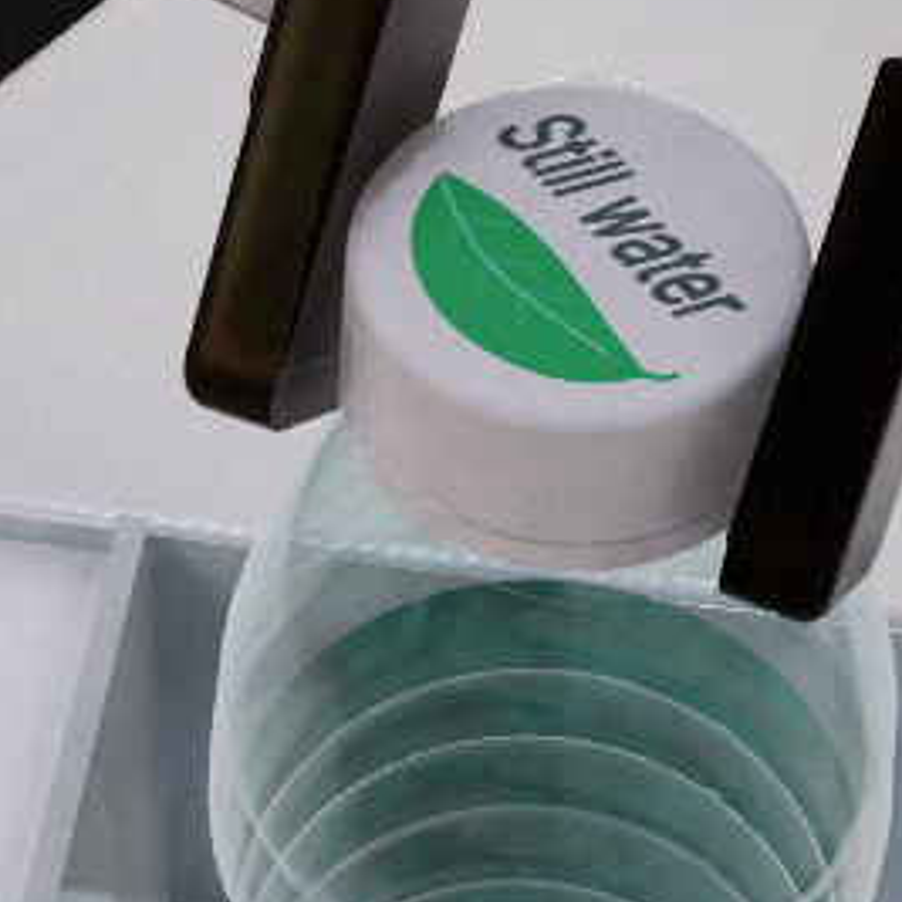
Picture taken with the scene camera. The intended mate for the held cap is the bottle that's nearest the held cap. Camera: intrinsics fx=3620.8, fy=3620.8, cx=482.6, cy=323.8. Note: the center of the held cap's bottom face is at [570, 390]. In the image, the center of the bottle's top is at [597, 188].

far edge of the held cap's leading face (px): [583, 221]
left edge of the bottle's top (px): [428, 174]
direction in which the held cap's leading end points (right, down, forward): [-0.03, 0.66, 0.75]
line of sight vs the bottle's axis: 43°
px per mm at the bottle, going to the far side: 9.7
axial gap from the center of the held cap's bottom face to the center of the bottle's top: 2.7 mm
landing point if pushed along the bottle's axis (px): [568, 413]
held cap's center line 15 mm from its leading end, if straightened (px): [581, 249]
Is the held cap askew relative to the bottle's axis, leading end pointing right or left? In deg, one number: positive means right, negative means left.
0
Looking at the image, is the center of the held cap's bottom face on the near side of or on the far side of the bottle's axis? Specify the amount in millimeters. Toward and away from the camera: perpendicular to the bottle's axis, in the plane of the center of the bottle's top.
near side, 22.2 mm
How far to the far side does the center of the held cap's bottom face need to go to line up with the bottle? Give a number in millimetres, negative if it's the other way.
+22.2
